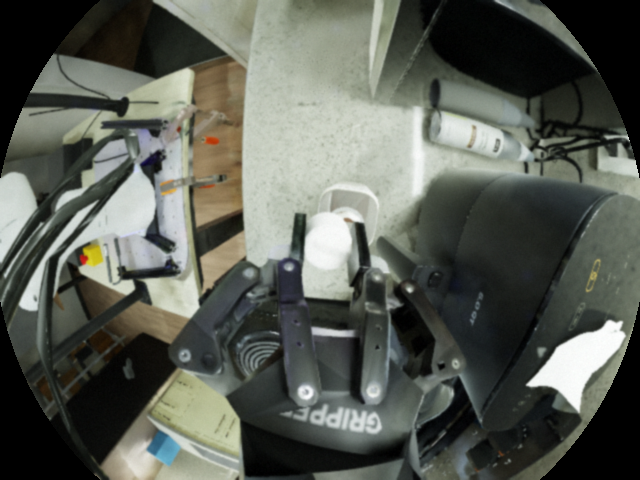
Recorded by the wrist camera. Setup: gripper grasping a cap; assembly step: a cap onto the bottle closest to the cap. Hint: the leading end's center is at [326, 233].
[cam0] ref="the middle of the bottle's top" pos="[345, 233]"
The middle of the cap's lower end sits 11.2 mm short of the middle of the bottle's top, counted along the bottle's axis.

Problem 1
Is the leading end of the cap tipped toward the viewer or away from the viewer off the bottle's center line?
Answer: Toward

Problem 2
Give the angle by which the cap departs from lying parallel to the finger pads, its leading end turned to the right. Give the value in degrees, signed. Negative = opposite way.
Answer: 2

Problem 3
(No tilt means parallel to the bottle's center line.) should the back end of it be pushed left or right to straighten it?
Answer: left
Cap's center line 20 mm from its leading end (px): [328, 246]
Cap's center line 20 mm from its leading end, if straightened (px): [322, 242]
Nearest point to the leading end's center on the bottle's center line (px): [345, 237]
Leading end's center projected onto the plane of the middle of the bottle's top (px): [328, 229]
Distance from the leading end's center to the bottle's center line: 13.1 mm
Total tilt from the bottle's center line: 12°
